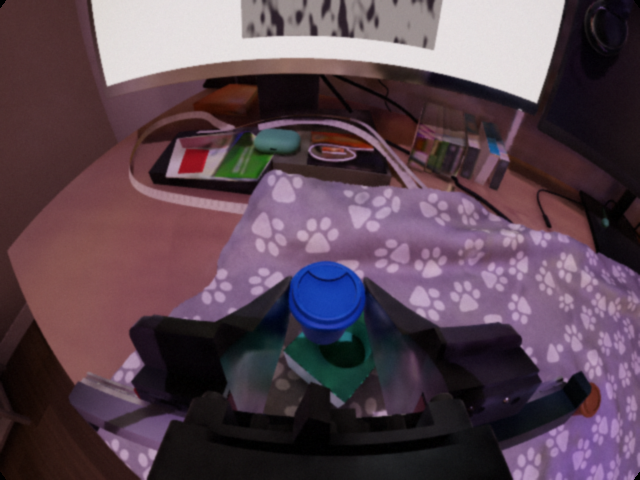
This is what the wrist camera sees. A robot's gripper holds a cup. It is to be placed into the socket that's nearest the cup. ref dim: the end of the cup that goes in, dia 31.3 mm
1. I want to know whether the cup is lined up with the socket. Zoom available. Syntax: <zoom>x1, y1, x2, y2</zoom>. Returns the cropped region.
<zoom>240, 250, 400, 410</zoom>
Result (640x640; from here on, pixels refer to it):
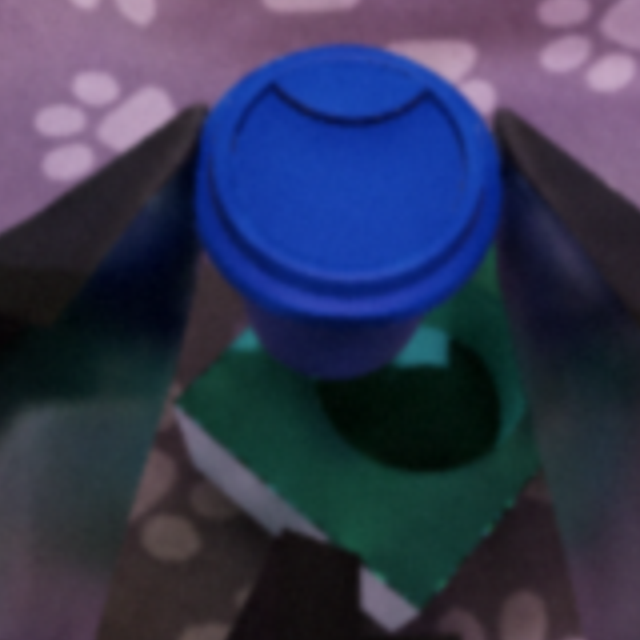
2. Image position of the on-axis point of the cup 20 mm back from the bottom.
(339, 243)
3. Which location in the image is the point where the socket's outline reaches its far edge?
(443, 269)
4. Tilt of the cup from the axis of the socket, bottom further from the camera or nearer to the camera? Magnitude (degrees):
1° nearer
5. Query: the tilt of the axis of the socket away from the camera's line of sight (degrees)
19
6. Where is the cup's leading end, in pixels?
(333, 298)
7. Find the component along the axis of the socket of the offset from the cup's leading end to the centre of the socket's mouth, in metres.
0.0079
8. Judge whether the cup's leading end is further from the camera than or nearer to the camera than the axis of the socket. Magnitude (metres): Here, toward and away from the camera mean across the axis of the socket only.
0.0050 m further
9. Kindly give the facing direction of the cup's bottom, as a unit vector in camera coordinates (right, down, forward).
[-0.03, 0.64, 0.77]
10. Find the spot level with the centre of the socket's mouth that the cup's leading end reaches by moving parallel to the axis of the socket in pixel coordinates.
(331, 316)
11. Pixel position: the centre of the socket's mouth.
(423, 366)
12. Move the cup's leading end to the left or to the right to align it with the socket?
right
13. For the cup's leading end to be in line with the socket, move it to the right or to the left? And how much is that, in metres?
0.0159 m right
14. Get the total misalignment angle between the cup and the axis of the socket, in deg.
1
